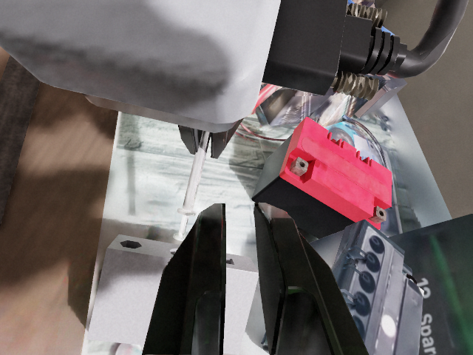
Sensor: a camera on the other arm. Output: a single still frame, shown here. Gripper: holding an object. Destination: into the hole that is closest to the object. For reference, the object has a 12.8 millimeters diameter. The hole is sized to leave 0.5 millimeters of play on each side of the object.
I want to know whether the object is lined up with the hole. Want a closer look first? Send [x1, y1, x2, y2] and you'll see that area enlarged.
[120, 170, 240, 290]
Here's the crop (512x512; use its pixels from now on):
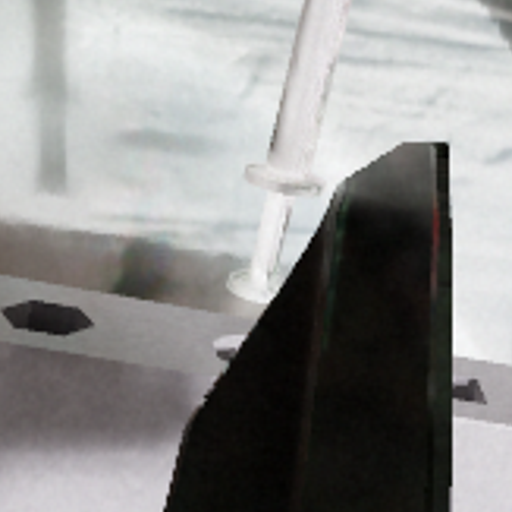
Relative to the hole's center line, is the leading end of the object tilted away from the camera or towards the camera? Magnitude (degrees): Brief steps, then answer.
If it were straight, the object would be seen about 72° from end-on
It's seen about 71° from end-on
Its back end leans 72 - 71 = 1° towards the camera, so its leading end points away from the camera
=> Away, 1°
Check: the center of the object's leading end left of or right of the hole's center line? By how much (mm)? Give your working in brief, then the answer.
Leading end at [258, 290], hole at [257, 353]
Gap along the axis ≈ 8.4 mm
Pushed straight in, it lands at [246, 342]
Its miss has a component of 12.8 px left
Scale that way ≈ 6.53 px/mm
Offset = 12.8 / 6.53 = 2.0 mm
=> Left, 2.0 mm
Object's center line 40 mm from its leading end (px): [318, 41]
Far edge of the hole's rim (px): [260, 337]
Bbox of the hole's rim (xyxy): [211, 335, 301, 372]
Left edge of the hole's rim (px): [211, 344]
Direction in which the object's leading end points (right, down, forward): [-0.24, 0.97, 0.07]
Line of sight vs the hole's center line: 69°
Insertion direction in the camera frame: [-0.24, 0.97, 0.06]
